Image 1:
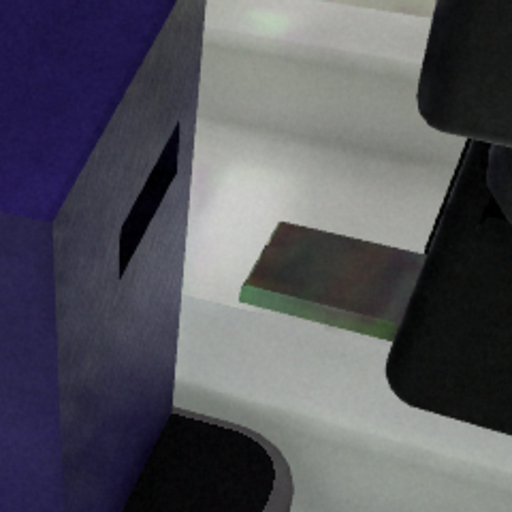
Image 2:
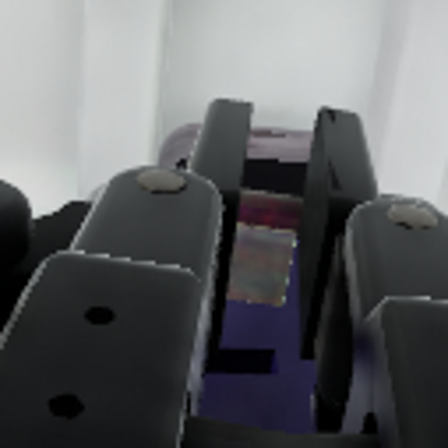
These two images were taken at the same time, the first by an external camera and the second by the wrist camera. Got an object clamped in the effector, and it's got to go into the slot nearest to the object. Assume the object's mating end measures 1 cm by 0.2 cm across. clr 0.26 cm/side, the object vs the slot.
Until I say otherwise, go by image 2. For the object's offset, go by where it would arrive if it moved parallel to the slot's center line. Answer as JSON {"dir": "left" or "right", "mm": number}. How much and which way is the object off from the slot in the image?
{"dir": "right", "mm": 1.8}

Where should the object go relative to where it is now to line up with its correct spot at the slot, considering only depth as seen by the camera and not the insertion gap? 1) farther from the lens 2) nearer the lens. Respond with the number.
2

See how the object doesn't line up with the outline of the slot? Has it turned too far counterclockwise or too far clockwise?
clockwise
